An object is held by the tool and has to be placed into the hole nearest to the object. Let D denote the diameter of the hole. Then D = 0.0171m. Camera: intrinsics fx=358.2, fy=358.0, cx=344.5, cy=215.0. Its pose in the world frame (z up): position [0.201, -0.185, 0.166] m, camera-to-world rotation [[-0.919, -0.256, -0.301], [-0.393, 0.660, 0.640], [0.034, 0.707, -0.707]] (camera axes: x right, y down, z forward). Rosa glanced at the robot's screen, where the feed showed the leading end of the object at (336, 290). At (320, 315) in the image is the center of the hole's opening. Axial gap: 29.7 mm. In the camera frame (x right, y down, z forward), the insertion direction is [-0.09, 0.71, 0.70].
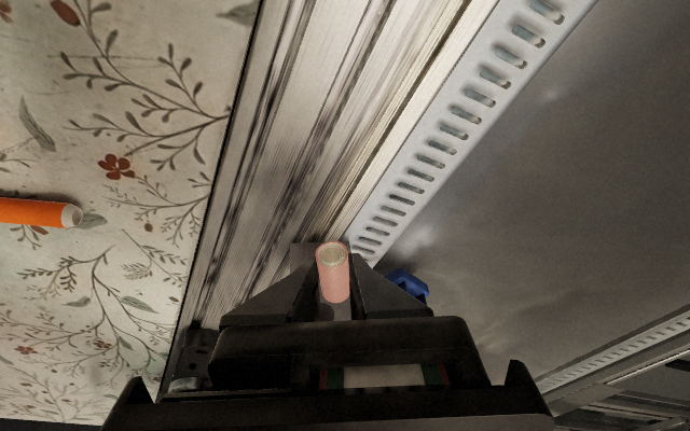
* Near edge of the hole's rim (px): (318, 328)
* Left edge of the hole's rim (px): (305, 313)
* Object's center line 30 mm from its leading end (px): (332, 259)
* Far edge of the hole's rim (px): (321, 302)
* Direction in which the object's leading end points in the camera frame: [0.04, 0.63, 0.78]
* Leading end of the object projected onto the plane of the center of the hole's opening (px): (332, 318)
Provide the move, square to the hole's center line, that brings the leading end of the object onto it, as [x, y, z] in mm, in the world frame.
[6.9, 2.2, -2.0]
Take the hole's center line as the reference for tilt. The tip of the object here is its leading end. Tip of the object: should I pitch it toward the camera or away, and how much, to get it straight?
Toward, 7°
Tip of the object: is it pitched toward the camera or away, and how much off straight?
Away, 7°
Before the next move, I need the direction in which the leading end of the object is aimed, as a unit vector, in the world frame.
[-0.43, 0.90, -0.11]
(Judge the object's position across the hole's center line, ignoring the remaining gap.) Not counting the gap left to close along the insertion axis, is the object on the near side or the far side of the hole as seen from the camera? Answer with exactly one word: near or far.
near
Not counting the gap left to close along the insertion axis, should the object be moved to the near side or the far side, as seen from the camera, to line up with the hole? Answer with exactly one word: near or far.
far
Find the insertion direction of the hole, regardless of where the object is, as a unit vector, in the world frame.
[-0.31, 0.95, 0.00]
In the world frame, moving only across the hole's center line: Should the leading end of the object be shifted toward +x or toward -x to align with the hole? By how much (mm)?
+x, 6.9 mm
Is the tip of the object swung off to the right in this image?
Yes.
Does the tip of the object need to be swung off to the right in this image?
No.
